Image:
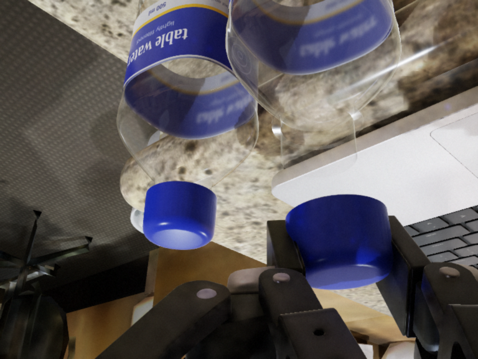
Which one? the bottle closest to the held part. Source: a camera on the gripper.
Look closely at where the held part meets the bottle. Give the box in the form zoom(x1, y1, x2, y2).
zoom(210, 80, 440, 310)
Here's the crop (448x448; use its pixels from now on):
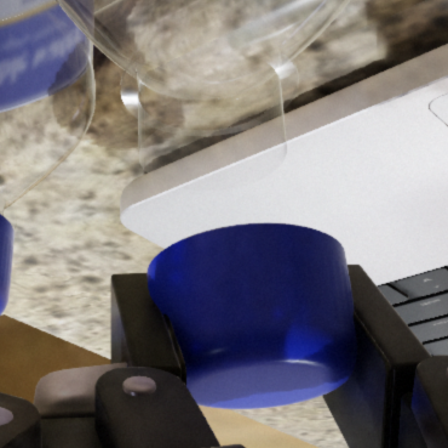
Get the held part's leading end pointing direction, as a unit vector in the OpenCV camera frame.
[-0.03, -0.88, 0.47]
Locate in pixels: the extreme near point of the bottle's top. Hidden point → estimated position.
(208, 114)
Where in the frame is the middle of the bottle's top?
(212, 155)
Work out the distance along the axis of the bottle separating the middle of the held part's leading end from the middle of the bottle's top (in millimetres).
22.1 mm
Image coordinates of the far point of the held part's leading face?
(245, 301)
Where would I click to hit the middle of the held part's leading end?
(244, 265)
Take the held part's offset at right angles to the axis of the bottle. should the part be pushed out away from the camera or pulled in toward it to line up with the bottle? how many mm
pushed out away from the camera, 2.2 mm
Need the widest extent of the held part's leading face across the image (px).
198 px
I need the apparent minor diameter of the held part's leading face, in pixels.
78 px
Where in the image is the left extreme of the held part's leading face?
(147, 274)
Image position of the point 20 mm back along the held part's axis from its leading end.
(260, 386)
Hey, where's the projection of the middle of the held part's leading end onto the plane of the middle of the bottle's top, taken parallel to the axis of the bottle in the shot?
(236, 146)
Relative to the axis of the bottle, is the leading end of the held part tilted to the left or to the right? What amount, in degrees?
left, 3.2 degrees
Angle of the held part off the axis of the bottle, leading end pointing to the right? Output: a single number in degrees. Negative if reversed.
-3.2
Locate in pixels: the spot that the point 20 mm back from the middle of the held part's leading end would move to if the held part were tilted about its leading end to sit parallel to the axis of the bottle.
(252, 386)
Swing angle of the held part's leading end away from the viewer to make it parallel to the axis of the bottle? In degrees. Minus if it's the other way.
1.1
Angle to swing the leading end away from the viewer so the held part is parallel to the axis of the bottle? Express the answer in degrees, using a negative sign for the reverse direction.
1.1
